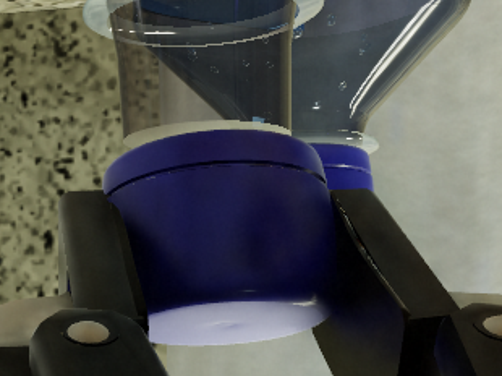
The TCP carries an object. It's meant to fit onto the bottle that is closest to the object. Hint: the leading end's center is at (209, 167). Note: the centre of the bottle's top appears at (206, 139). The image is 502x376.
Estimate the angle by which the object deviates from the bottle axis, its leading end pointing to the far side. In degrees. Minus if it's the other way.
9
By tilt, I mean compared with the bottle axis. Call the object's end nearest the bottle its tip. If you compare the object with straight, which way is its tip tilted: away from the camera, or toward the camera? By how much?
Away from the camera, 9 degrees
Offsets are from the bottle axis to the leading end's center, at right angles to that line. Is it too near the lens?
Yes
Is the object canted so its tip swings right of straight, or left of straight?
Left
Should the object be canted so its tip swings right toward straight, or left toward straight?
Right
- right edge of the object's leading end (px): (320, 157)
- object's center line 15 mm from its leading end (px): (219, 274)
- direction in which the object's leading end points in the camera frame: [-0.02, -0.95, 0.31]
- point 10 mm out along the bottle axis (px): (208, 210)
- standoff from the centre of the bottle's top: 4.5 mm
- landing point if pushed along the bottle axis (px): (208, 135)
